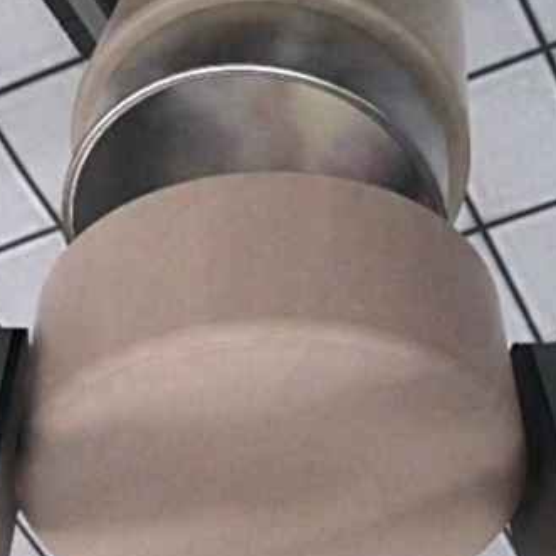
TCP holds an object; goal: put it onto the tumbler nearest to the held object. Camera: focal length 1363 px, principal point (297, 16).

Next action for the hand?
Swing the object's rear end 9° left and 11° to the near side, pivoting on its leading end. Shift the object 4.8 mm left and 5.6 mm to the near side. Then push it straight on.
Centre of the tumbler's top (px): (252, 235)
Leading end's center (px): (269, 330)
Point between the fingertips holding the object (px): (269, 393)
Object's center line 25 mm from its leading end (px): (272, 494)
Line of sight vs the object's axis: 52°
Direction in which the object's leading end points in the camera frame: [-0.03, -0.63, 0.78]
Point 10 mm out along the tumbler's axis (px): (243, 277)
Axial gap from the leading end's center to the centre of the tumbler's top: 13.2 mm
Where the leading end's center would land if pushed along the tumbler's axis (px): (279, 272)
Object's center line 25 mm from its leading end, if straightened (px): (246, 465)
